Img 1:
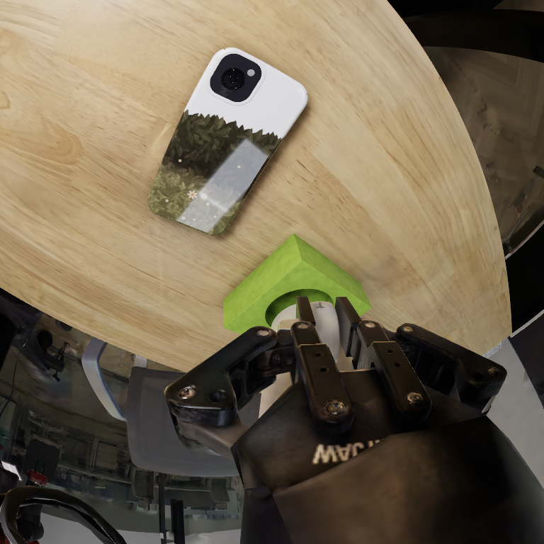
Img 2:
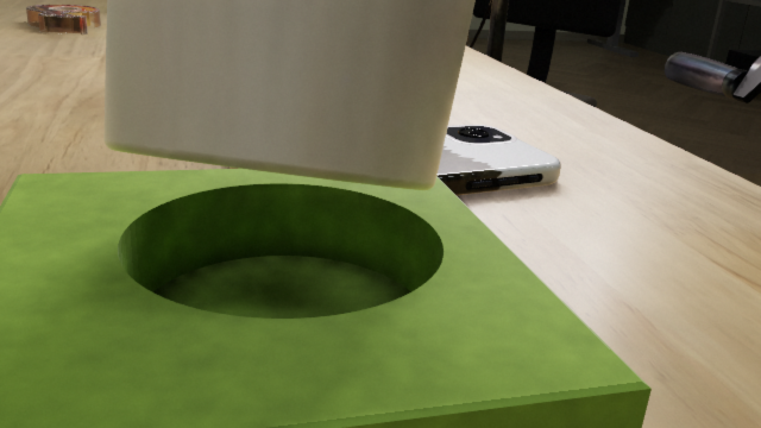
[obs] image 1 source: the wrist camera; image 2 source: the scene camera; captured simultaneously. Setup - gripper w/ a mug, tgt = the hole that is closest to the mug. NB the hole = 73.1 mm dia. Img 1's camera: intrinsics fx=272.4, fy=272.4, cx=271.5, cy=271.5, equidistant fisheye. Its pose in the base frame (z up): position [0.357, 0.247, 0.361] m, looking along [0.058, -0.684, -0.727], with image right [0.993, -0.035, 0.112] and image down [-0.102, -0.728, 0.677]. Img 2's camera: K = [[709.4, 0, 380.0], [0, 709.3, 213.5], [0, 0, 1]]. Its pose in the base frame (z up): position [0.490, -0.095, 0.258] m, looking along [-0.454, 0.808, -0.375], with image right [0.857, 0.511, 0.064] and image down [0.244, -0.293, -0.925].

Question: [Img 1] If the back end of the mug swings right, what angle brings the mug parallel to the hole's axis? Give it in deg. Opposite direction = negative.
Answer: 2.7
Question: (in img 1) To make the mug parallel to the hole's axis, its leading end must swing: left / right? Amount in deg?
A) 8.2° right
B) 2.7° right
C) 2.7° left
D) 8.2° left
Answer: C
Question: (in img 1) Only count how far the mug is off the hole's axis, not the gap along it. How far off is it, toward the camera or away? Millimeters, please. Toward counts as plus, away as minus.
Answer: -6 mm
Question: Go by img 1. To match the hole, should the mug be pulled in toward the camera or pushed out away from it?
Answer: Pulled in
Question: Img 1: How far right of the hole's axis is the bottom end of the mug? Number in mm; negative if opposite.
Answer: 0
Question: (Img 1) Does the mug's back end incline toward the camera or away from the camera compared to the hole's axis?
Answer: toward
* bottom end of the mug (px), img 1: (304, 330)
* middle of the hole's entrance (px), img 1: (300, 313)
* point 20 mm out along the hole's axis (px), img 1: (303, 328)
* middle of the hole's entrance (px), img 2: (285, 237)
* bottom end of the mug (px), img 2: (274, 170)
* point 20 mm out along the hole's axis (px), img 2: (287, 154)
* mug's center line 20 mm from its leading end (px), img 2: (286, 77)
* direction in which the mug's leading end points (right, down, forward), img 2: [-0.13, 0.99, 0.05]
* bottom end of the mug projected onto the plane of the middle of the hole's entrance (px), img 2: (273, 247)
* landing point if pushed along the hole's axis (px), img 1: (301, 316)
